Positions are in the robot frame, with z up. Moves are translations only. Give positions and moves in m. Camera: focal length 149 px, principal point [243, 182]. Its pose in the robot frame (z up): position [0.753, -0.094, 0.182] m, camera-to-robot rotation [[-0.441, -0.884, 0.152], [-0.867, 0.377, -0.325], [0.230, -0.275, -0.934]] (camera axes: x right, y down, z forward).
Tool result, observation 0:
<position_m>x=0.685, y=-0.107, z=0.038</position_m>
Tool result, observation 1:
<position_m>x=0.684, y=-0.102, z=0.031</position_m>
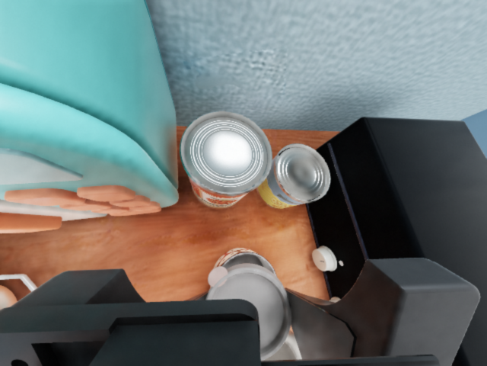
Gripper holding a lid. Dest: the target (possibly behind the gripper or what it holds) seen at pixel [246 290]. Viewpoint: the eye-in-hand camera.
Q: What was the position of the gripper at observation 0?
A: x=0.685, y=-0.107, z=0.038
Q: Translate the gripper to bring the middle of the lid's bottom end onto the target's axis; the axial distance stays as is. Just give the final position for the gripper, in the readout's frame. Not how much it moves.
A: x=0.689, y=-0.107, z=0.031
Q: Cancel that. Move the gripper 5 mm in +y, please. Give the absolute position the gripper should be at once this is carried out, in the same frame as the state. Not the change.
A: x=0.684, y=-0.097, z=0.031
